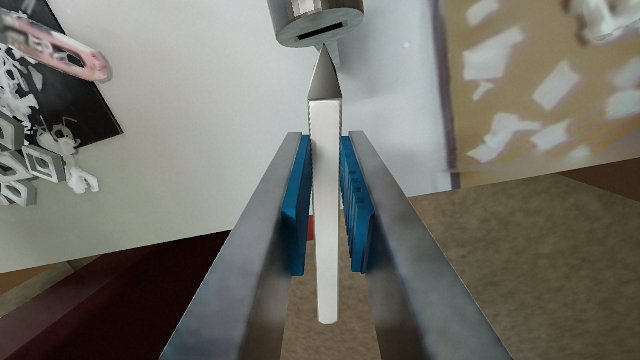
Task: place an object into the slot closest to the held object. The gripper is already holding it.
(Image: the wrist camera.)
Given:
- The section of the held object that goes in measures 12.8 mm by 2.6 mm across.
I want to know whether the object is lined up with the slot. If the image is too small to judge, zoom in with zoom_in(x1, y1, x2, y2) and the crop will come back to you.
zoom_in(220, 0, 420, 200)
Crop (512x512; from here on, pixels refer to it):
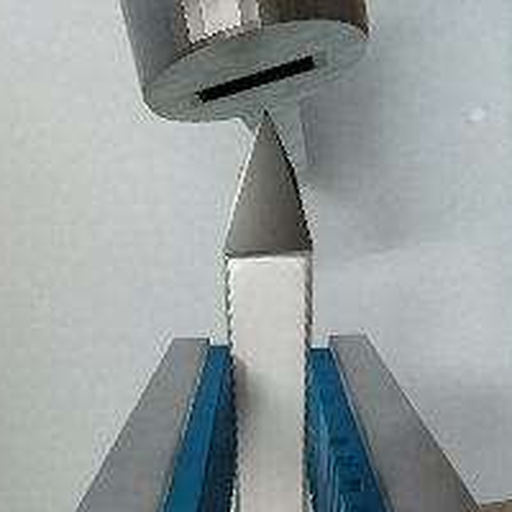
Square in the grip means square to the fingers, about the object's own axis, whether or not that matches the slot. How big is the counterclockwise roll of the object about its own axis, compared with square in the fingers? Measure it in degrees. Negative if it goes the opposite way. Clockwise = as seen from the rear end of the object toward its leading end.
-0.5
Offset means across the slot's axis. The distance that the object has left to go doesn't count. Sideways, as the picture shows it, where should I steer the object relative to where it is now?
Further left
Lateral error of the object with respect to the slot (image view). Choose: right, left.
Right
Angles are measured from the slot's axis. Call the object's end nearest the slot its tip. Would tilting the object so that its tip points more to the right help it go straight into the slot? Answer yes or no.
no
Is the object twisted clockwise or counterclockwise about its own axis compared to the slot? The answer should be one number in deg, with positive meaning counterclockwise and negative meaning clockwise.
-7.8
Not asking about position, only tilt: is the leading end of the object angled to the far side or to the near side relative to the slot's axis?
Near side
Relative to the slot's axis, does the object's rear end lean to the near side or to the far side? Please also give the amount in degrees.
Far side, 3.2 deg
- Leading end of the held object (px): (266, 107)
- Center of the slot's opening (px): (255, 80)
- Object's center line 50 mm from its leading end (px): (271, 464)
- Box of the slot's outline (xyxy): [194, 55, 314, 103]
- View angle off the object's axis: 78.7 deg
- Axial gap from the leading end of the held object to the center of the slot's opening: 3.2 mm
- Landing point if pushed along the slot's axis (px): (260, 78)
